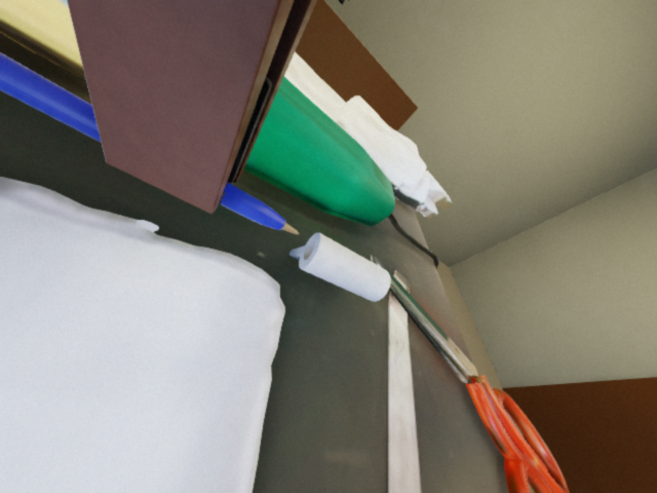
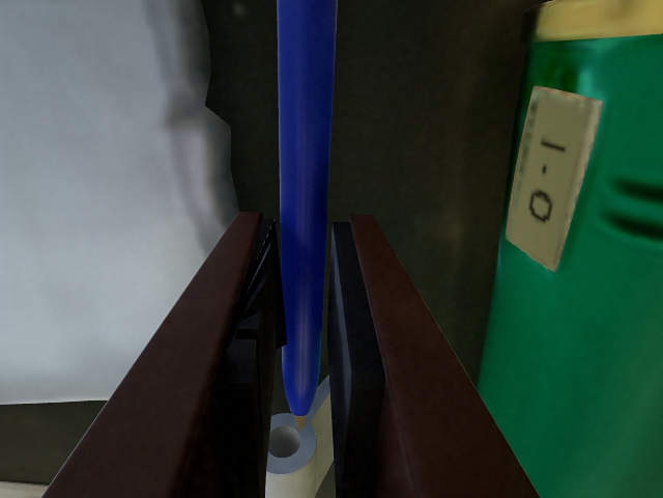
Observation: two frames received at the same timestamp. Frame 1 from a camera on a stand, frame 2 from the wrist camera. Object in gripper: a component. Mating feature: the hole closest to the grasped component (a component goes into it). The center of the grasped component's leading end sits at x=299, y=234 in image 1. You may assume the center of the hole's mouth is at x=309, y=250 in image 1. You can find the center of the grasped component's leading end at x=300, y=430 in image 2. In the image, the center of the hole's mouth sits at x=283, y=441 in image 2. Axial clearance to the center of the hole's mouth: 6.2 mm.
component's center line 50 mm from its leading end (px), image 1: x=162, y=160
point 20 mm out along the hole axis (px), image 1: x=264, y=227
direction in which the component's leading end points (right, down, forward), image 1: [0.80, 0.44, 0.39]
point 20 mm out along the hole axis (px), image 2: x=281, y=384
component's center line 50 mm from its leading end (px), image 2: x=302, y=248
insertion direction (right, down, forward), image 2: [-0.04, 0.89, 0.46]
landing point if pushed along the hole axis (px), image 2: x=300, y=446
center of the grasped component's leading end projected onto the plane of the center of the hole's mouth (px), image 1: x=312, y=241

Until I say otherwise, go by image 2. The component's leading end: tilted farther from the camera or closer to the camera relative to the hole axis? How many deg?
0 deg

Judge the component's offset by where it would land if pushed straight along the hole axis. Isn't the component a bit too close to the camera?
Yes

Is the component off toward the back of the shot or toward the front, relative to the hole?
Toward the front
